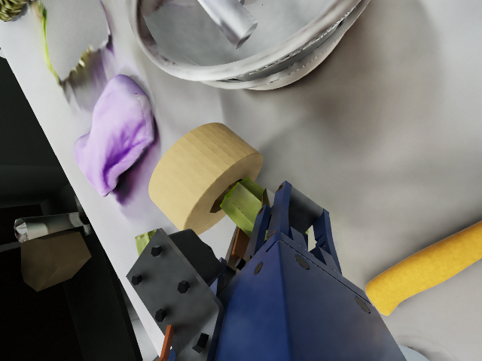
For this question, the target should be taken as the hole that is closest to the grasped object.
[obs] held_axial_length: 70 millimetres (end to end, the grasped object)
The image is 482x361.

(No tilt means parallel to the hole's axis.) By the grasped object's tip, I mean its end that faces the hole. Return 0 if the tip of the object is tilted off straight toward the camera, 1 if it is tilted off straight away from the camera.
1

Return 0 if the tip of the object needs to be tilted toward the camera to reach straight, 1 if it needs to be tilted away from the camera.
0

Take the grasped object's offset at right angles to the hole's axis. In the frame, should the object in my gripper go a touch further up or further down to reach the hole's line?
down

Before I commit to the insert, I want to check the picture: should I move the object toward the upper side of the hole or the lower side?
Move it toward the lower side in the picture.
